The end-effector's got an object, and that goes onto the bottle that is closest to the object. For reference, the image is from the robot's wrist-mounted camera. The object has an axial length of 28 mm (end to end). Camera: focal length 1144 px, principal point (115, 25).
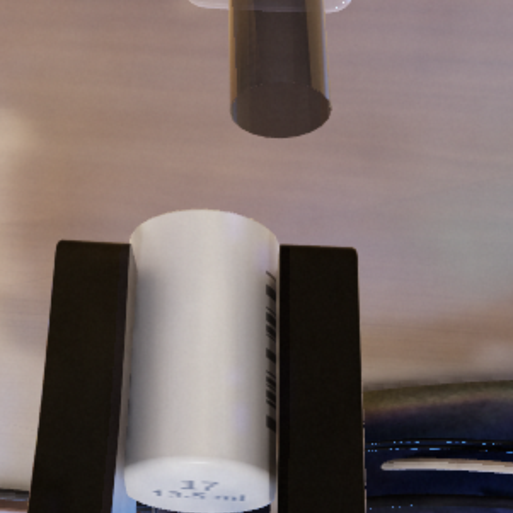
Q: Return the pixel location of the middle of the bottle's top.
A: (280, 111)
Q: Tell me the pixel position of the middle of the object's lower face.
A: (203, 245)
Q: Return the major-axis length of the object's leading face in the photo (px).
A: 149 px
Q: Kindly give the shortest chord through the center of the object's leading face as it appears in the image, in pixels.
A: 70 px
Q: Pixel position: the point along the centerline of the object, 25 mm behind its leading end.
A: (199, 466)
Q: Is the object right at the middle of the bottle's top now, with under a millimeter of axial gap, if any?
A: No
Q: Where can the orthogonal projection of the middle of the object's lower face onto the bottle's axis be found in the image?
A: (286, 268)
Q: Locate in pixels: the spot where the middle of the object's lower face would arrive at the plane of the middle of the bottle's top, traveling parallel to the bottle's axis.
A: (205, 87)
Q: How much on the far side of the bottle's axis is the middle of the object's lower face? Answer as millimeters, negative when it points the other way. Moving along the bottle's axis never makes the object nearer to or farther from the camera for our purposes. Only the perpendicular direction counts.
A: -5.5
